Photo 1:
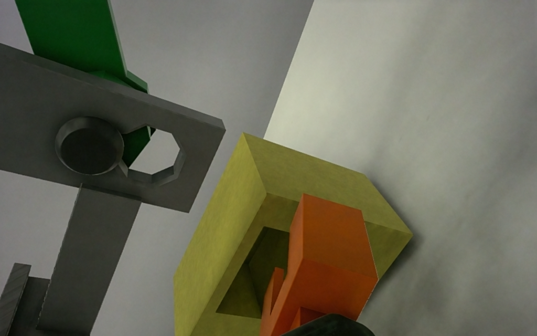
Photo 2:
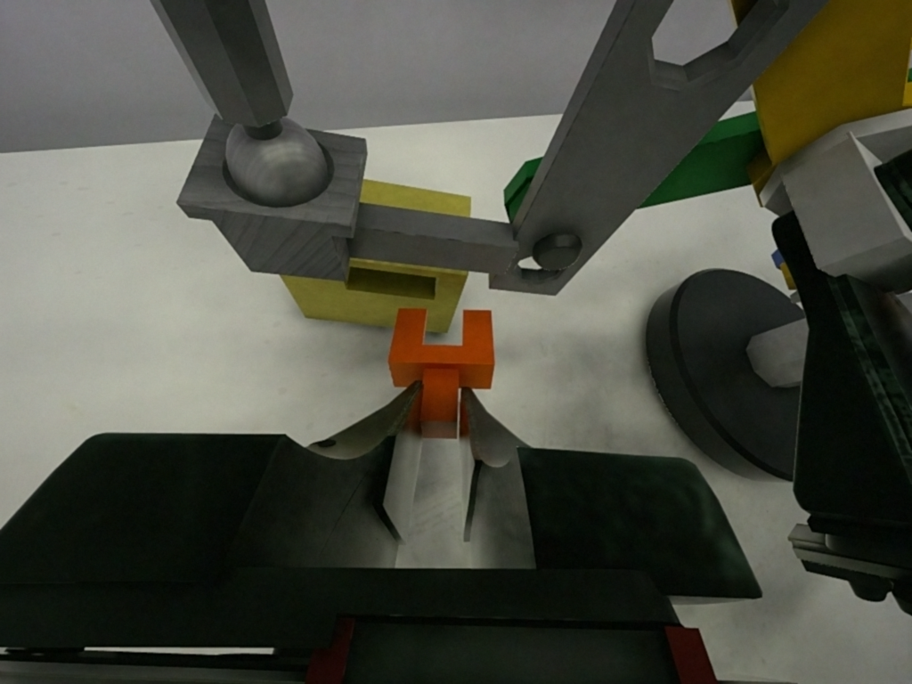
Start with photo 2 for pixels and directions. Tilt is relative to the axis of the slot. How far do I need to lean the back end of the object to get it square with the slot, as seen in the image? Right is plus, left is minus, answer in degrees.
2°
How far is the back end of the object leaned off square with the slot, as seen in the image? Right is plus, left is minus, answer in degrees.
-2°
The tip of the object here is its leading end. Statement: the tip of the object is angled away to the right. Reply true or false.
true
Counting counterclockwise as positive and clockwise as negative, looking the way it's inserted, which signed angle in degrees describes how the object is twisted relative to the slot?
10°
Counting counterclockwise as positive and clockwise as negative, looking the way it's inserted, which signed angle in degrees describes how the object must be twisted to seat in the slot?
-10°
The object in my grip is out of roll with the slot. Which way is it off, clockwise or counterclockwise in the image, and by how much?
Counterclockwise, by 10°.
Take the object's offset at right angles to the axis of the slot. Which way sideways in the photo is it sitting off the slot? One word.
right
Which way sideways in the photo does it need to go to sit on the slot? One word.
left
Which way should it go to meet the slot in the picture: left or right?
Left
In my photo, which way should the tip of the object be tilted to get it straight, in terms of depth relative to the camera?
Toward the camera
